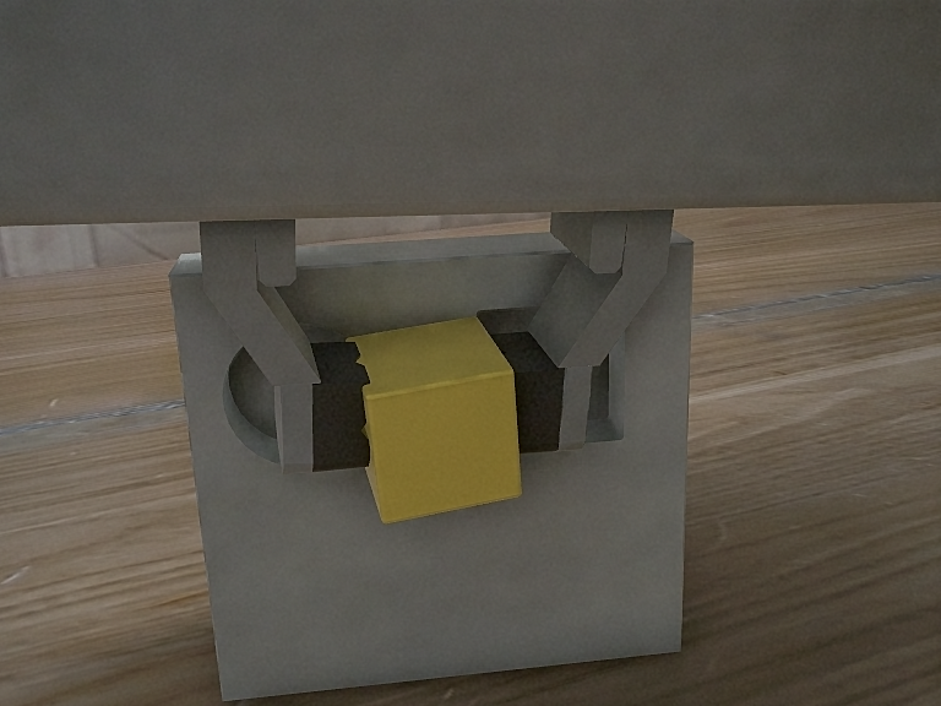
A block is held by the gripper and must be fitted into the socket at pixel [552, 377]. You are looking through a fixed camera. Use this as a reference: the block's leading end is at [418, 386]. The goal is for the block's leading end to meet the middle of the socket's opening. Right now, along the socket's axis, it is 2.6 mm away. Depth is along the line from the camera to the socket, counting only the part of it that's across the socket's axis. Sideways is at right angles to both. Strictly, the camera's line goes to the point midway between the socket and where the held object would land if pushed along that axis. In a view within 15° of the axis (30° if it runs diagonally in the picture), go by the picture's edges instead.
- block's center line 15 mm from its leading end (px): [435, 422]
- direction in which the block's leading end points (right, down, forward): [-0.24, -0.39, 0.89]
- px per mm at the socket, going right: 5.2
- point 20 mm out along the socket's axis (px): [575, 414]
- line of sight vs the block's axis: 28 degrees
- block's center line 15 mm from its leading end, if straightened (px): [425, 414]
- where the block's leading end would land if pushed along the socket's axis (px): [416, 381]
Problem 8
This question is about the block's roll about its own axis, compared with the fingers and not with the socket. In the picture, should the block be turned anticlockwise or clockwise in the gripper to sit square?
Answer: clockwise
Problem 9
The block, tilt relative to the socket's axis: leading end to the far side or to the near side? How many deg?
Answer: 8 degrees to the near side
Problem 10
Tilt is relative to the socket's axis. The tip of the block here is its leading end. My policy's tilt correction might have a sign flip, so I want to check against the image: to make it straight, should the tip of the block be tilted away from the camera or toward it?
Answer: The tip should be tilted away from the camera.
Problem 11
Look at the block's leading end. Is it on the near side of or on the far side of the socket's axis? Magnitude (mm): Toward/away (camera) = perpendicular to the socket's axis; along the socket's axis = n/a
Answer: 10.4 mm to the near side
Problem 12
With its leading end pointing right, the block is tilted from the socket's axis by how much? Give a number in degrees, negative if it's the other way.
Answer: -4
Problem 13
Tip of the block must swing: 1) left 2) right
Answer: 2
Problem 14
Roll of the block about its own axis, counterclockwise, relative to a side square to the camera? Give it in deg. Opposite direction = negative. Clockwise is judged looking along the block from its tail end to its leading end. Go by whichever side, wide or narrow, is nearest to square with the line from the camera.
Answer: -17
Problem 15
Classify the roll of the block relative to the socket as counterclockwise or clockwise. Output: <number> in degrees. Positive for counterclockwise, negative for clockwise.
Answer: +4
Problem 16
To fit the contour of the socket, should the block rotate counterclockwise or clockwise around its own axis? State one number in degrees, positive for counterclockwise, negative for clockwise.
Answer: -4
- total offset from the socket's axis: 26.1 mm
